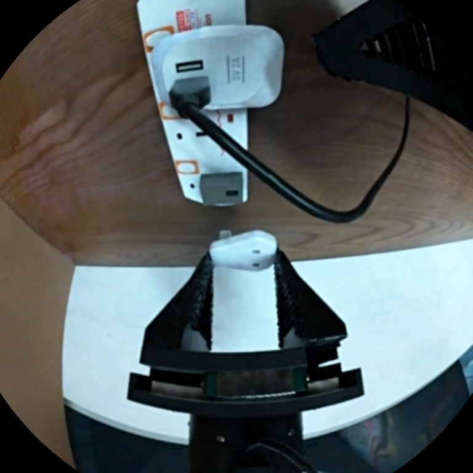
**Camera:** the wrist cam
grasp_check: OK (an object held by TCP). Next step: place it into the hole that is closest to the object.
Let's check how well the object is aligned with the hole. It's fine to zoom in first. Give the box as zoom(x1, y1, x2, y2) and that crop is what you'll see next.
zoom(140, 160, 270, 290)
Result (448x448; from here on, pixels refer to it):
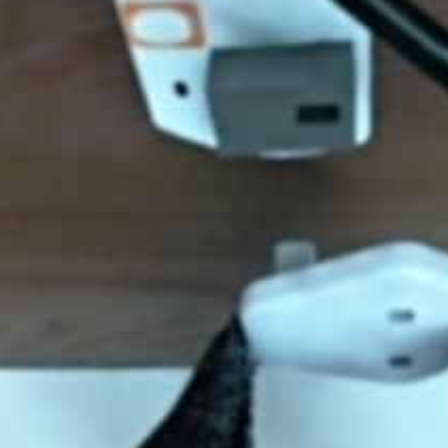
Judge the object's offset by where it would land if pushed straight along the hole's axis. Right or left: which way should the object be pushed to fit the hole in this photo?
It should be pushed to the right.
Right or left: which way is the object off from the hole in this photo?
It's off to the left.
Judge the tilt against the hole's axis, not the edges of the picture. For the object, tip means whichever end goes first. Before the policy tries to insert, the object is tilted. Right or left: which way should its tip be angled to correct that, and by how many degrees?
Left, 2 degrees
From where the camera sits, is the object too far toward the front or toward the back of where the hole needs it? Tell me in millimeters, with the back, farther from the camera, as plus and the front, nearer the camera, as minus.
+7 mm
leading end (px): (296, 244)
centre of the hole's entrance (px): (317, 114)
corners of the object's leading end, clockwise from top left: (278, 240), (312, 238), (313, 248), (280, 249)
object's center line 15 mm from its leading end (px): (293, 300)
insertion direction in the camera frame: [-0.03, -0.84, 0.54]
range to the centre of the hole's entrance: 16.7 cm
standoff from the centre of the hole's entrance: 34 mm
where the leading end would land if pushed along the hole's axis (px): (296, 134)
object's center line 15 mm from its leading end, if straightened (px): (296, 302)
